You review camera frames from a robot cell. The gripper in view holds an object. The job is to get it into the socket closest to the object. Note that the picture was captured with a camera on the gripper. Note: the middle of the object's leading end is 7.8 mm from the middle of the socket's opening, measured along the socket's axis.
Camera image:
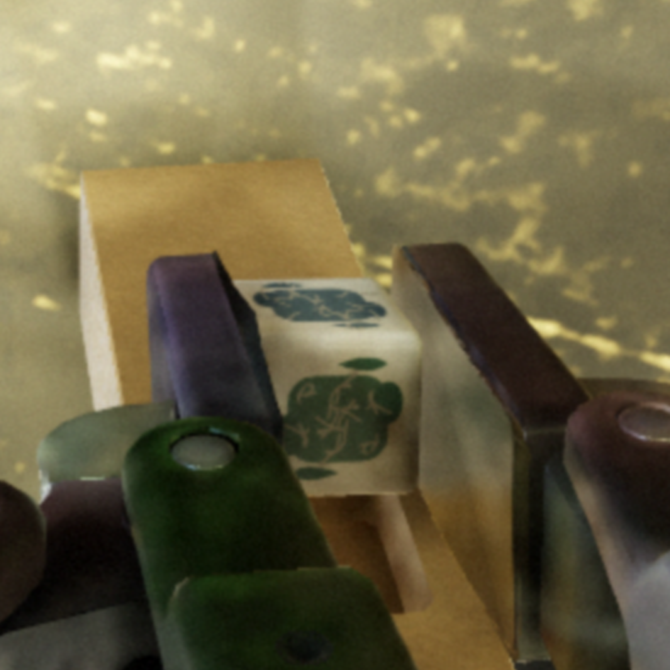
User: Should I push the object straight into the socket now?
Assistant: No. Tilt the object's tail end 3° right and 19° to the near side, pivoting on its leading end. Move the object 2.0 mm to the near side. Then guide it straight in.
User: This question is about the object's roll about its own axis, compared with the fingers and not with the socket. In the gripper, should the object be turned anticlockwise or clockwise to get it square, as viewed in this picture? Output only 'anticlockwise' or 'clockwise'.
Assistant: clockwise
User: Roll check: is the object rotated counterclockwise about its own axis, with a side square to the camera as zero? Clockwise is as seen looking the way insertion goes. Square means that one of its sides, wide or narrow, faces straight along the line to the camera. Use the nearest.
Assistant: yes
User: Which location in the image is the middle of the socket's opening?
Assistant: (306, 534)
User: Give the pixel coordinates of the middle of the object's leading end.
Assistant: (315, 461)
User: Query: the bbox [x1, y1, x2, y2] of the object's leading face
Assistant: [217, 423, 422, 502]
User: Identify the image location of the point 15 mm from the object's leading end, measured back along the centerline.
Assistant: (321, 313)
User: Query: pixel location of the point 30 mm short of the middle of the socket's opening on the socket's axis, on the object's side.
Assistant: (328, 293)
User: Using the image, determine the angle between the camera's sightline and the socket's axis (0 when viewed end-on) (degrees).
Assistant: 44°
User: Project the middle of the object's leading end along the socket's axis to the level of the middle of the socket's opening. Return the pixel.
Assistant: (310, 519)
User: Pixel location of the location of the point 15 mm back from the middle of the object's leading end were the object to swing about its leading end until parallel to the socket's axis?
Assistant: (326, 341)
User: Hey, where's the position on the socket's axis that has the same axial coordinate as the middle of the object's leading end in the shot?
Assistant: (311, 476)
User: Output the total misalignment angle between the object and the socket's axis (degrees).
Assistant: 19°
